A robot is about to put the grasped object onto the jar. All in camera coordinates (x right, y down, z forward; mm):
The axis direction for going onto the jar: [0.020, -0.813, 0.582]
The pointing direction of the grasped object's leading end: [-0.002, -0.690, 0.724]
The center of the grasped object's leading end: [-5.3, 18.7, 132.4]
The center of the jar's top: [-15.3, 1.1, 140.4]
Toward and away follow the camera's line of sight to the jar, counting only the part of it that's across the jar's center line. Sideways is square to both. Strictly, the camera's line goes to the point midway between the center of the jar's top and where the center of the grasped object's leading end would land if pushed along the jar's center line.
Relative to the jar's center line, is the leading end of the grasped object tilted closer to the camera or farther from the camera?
Farther
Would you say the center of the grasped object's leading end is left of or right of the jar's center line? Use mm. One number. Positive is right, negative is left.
11
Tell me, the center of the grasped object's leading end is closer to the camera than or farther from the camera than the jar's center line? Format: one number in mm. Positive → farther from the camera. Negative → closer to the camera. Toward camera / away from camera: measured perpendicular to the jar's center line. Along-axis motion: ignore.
3
